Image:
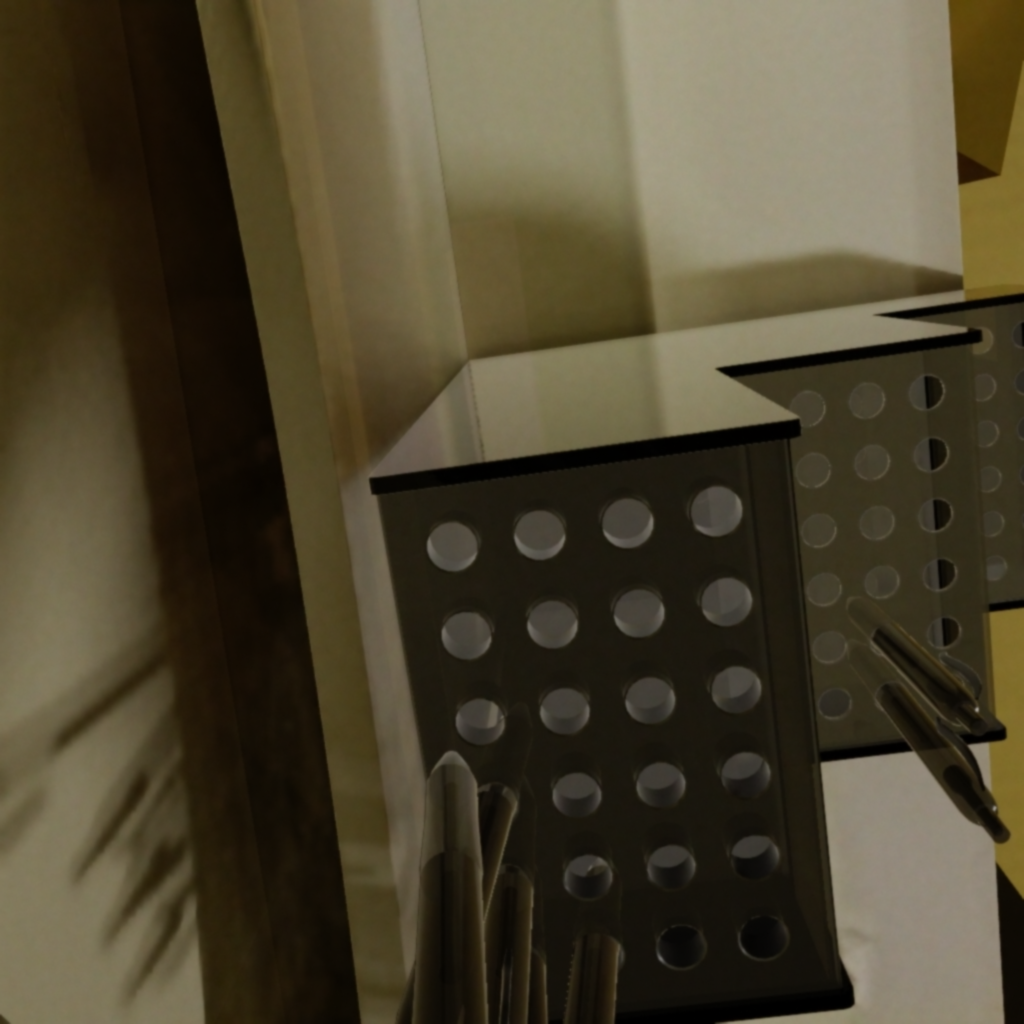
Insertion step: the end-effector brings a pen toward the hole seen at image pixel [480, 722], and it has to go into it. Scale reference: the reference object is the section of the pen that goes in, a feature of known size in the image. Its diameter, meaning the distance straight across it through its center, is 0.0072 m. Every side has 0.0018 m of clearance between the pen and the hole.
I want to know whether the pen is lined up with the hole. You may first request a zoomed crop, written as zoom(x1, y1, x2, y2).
zoom(370, 670, 560, 860)
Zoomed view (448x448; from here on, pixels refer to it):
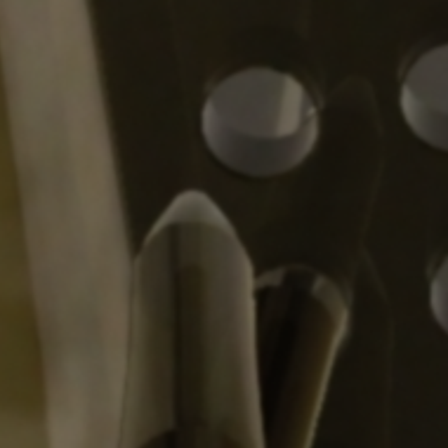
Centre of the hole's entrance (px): x=259, y=123
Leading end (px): x=192, y=206
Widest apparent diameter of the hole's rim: 115 px
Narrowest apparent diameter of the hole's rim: 106 px
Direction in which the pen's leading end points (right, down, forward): [-0.05, -0.17, 0.98]
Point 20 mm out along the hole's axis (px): x=243, y=210
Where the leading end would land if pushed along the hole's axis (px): x=200, y=171
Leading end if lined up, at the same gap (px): x=253, y=157
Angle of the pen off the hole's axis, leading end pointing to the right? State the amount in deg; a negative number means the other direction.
-5
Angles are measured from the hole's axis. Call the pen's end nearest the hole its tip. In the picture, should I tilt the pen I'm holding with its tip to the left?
No
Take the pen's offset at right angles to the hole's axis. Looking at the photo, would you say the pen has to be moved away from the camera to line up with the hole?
No
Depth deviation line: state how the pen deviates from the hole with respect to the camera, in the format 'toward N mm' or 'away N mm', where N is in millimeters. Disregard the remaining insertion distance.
away 6 mm
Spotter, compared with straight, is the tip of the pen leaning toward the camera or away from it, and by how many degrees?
Away from the camera, 3°
